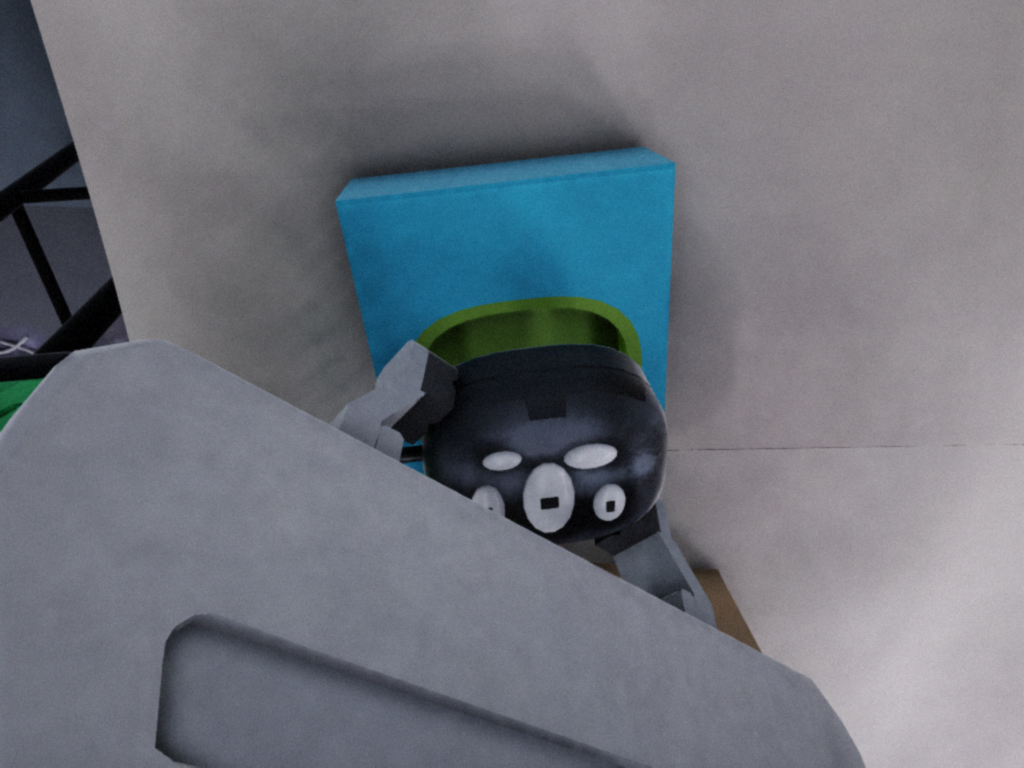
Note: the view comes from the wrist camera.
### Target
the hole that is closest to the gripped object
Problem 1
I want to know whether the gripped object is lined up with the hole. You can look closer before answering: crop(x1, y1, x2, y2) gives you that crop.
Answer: crop(350, 180, 710, 540)
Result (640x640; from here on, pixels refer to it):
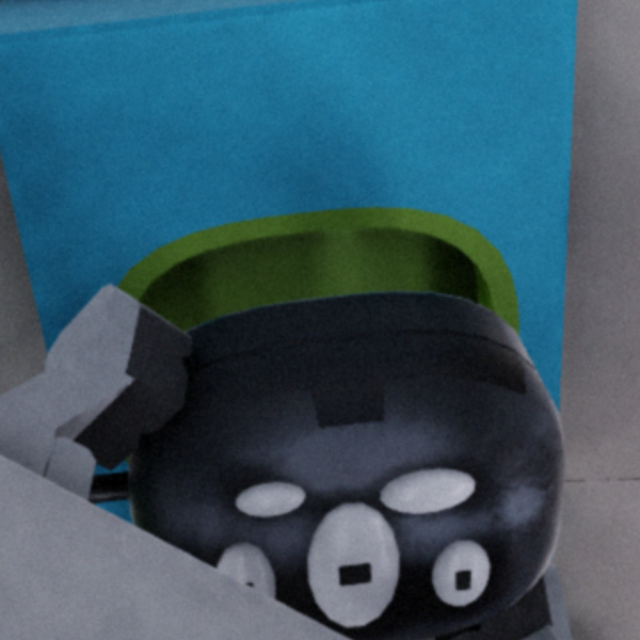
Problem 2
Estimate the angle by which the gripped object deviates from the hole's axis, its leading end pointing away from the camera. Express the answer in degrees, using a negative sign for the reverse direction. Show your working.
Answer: If it were straight, the gripped object would be seen about 34° from end-on
It's seen about 38° from end-on
Its back end leans 38 - 34 = 4° away from the camera, so its leading end points toward the camera
Answer: -4
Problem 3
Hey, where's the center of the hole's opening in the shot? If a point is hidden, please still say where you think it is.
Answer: (314, 375)
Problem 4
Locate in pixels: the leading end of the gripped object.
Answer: (333, 431)
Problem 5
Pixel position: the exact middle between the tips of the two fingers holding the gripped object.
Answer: (324, 452)
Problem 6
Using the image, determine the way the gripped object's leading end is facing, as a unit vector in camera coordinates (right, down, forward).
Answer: [-0.10, -0.55, 0.83]
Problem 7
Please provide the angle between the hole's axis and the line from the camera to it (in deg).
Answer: 31°
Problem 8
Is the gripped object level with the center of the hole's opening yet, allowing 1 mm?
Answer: no
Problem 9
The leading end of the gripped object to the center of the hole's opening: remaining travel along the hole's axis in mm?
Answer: 20.7 mm
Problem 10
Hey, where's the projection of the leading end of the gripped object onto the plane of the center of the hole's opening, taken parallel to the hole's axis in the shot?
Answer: (318, 370)
